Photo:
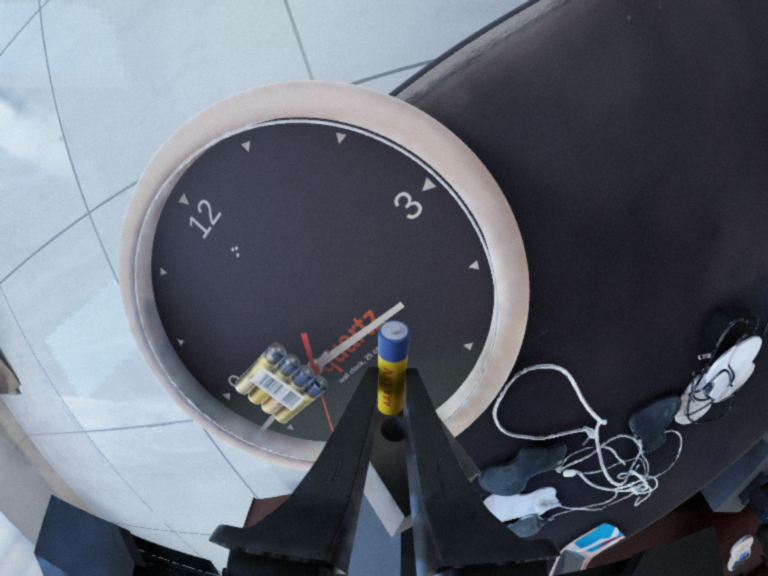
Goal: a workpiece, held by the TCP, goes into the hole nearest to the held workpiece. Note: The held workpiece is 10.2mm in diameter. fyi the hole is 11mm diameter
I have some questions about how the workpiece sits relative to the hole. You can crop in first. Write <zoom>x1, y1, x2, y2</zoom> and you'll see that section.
<zoom>340, 340, 490, 490</zoom>
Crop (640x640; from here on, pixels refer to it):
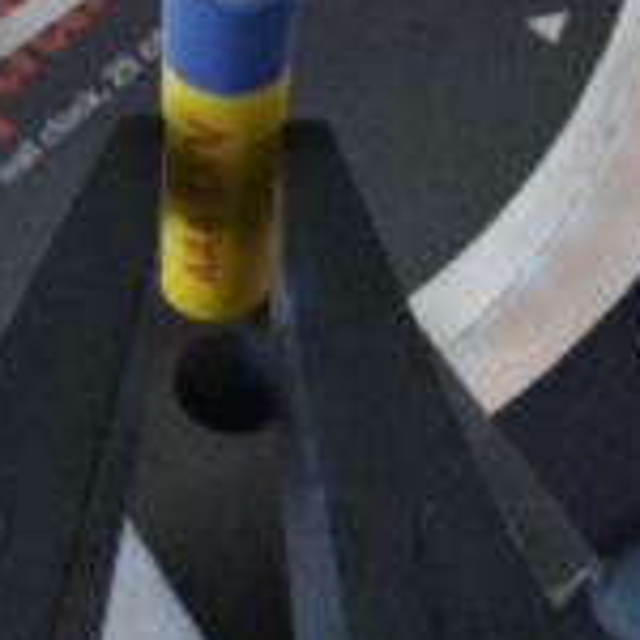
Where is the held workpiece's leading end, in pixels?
[214, 279]
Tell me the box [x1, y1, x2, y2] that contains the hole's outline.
[174, 331, 291, 434]
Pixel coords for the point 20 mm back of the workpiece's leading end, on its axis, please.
[221, 150]
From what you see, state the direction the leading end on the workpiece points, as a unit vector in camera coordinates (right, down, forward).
[-0.02, 0.79, 0.61]
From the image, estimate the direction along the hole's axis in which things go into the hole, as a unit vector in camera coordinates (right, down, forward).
[-0.08, 0.74, 0.67]
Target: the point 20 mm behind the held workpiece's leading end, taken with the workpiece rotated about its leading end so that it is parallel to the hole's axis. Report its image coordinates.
[237, 164]
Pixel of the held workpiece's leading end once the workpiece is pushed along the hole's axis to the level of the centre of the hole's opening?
[211, 293]
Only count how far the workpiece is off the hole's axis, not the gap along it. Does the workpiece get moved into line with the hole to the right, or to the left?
right
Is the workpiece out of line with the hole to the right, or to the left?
left
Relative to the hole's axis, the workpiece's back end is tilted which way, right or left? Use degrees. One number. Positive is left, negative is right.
4
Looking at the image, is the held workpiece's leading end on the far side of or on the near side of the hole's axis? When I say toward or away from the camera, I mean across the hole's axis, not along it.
far side
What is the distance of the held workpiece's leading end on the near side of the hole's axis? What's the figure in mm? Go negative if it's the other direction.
-9
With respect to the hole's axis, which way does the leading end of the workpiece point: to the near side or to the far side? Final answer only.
near side
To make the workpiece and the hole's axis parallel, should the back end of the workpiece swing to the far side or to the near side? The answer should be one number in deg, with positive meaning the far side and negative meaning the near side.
-3
